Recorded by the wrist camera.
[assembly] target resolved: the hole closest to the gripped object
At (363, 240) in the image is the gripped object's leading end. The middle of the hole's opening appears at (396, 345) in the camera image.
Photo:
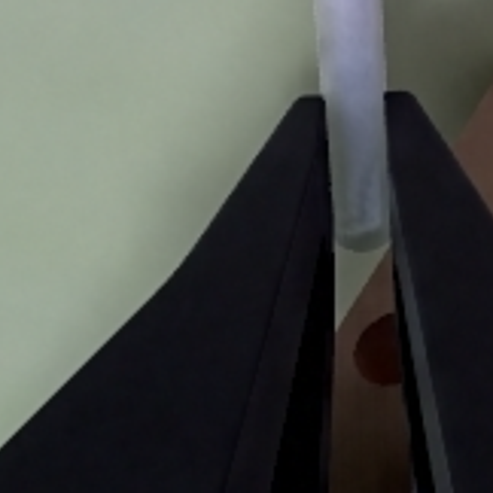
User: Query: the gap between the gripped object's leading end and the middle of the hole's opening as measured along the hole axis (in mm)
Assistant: 13.0

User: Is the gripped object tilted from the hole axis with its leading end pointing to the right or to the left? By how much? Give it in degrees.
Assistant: 16° left

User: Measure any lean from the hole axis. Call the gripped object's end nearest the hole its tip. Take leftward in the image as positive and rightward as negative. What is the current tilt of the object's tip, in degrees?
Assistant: 16°

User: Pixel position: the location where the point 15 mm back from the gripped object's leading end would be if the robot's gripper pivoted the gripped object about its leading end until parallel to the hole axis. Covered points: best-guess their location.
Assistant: (322, 137)

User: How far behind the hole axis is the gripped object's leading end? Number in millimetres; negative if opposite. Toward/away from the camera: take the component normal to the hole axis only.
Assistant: +3.5

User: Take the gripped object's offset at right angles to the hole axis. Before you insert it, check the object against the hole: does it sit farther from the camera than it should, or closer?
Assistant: Farther

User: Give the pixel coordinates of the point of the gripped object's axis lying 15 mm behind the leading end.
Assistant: (356, 126)

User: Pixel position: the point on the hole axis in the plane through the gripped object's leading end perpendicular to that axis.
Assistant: (362, 262)

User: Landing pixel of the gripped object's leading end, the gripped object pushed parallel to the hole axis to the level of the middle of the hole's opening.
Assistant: (396, 322)

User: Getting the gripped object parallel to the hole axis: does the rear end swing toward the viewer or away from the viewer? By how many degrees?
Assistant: 1° toward

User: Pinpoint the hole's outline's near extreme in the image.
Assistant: (410, 380)
